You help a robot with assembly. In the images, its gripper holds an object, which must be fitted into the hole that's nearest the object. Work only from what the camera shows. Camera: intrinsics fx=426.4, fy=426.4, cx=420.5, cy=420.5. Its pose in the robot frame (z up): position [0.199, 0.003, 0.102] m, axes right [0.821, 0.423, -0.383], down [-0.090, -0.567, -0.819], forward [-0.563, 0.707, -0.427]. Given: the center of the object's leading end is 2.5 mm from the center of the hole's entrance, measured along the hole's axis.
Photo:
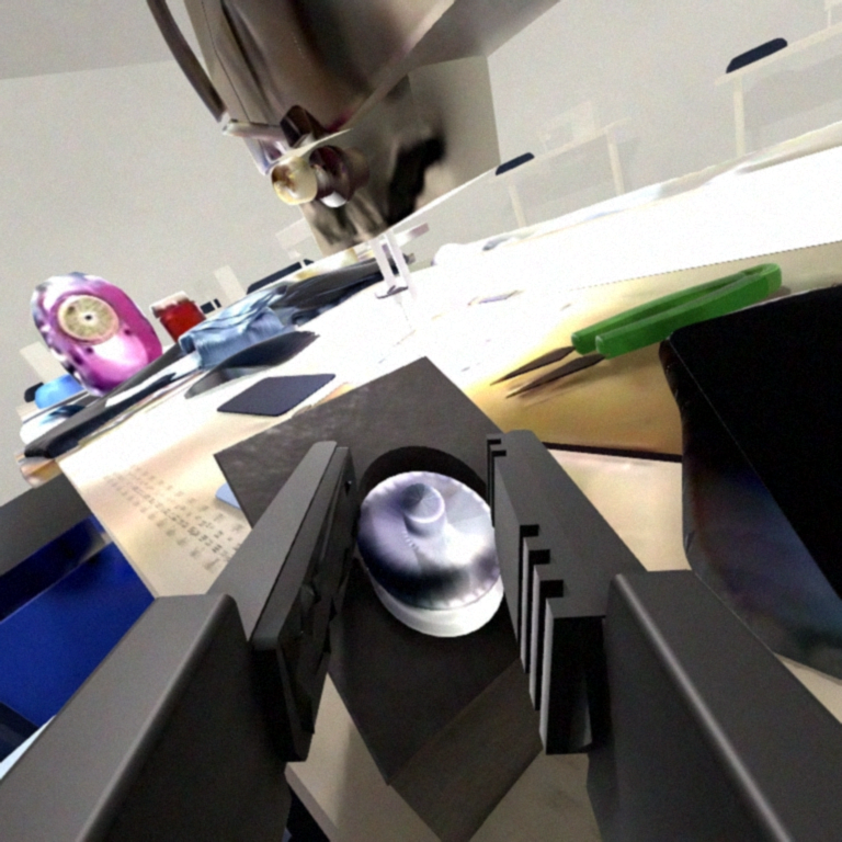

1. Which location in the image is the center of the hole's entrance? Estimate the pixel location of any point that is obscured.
(428, 507)

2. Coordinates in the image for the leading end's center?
(433, 562)

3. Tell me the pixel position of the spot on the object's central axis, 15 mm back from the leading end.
(428, 512)

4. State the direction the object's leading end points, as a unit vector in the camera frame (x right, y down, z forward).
[0.07, 0.71, 0.71]

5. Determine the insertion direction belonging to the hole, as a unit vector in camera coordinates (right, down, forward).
[-0.07, 0.61, 0.79]

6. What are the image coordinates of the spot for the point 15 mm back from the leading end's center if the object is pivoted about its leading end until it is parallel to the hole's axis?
(443, 524)

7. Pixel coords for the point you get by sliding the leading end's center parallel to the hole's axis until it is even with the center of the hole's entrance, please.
(432, 567)

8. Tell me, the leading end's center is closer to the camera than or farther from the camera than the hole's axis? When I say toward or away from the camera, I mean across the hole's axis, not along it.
closer

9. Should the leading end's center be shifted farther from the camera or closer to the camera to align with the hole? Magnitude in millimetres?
farther, 11 mm

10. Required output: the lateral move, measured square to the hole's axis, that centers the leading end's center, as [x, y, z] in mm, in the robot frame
[-3.5, 9.7, 4.5]

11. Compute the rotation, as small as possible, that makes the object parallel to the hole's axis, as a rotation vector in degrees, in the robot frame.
[3, 10, 0]

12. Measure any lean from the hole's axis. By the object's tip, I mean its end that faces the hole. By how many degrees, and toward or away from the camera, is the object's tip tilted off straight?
5 degrees, toward the camera.

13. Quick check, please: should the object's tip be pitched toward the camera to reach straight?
No

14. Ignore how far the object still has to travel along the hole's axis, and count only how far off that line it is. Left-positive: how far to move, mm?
3 mm

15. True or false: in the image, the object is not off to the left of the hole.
True

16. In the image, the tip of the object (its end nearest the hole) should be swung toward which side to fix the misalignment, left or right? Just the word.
left

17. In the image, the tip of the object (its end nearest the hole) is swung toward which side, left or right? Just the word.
right

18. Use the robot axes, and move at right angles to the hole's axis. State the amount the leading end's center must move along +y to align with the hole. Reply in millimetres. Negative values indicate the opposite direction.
10

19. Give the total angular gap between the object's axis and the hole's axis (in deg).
11°
